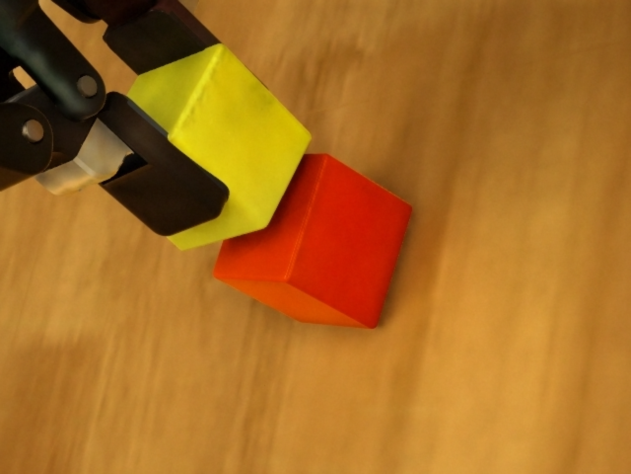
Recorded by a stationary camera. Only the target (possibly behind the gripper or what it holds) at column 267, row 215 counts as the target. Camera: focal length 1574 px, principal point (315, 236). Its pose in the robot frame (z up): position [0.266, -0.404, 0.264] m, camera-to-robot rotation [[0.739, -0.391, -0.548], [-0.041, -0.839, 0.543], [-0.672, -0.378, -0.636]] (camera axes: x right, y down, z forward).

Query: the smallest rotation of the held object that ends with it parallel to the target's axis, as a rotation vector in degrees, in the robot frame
[13, -5, 0]
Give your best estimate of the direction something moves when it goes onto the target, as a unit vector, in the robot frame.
[0.00, 0.00, -1.00]
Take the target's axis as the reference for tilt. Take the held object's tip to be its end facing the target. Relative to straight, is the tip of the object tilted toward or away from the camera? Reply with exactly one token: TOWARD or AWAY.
TOWARD
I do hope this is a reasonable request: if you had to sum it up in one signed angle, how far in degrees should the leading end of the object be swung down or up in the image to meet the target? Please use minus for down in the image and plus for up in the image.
+12.7°
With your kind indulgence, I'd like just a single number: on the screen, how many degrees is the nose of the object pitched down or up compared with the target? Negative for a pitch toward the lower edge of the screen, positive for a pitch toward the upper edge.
-12.7°
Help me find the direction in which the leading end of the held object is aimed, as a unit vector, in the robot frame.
[-0.08, -0.23, -0.97]
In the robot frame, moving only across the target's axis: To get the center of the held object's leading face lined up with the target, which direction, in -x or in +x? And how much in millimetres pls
+x, 1 mm
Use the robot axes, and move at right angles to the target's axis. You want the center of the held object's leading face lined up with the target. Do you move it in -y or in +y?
-y
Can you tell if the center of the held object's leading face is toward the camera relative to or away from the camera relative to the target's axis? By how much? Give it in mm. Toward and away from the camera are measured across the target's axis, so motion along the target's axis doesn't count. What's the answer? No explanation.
Away, 3 mm
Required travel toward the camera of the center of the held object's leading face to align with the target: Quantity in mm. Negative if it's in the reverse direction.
3
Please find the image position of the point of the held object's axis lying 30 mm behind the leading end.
(164, 114)
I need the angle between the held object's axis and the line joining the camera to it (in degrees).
60.2 deg
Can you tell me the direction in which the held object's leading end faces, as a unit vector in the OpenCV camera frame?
[0.60, 0.59, 0.54]
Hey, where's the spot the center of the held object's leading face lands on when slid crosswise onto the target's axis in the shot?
(248, 205)
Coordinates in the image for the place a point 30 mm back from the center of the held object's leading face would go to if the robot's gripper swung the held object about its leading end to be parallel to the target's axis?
(154, 141)
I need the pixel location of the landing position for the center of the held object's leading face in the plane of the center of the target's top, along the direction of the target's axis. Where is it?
(265, 204)
